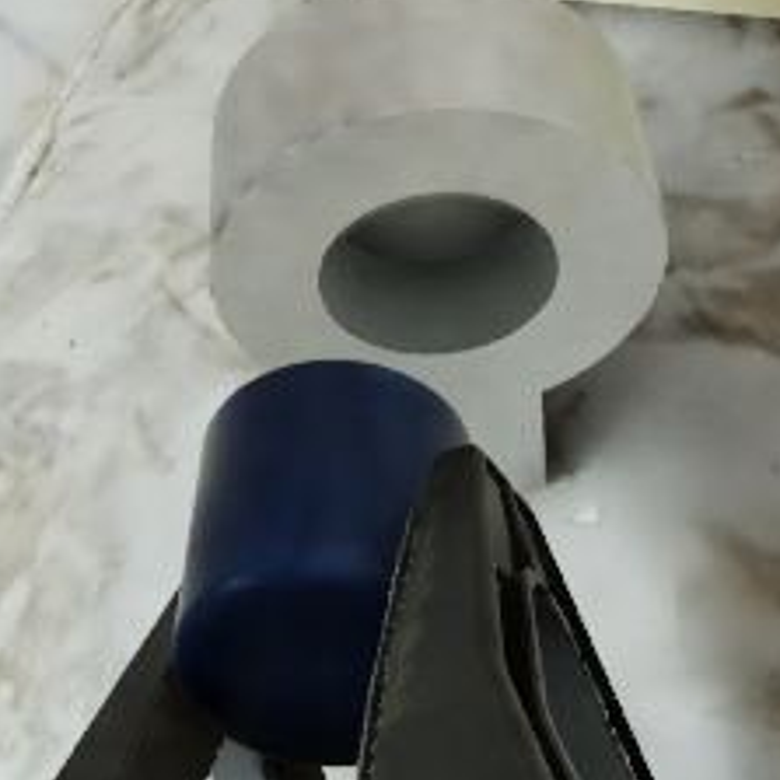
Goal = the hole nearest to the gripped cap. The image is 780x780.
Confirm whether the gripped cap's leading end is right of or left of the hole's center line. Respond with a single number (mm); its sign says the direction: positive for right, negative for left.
-12
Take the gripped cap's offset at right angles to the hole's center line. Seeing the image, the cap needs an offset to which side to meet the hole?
The right
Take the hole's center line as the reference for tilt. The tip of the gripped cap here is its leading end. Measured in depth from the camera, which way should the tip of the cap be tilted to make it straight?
Toward the camera
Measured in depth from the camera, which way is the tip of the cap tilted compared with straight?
Away from the camera
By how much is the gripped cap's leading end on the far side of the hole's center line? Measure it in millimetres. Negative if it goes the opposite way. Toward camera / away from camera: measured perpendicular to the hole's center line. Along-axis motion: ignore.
-9
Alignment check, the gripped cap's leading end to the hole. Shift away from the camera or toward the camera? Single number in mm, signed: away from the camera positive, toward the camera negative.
+9
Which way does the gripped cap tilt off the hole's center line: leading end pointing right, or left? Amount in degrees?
Right, 3°
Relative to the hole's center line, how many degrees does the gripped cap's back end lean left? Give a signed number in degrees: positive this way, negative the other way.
+3
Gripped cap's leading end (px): (337, 462)
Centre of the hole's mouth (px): (438, 278)
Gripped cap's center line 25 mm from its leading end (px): (327, 676)
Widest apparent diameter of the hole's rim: 241 px
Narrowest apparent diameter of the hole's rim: 160 px
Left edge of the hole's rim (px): (318, 288)
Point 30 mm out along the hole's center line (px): (463, 499)
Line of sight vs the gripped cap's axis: 44°
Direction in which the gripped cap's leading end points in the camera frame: [0.03, -0.57, 0.82]
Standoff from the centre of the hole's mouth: 31 mm
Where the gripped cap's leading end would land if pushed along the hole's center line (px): (327, 230)
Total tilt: 12°
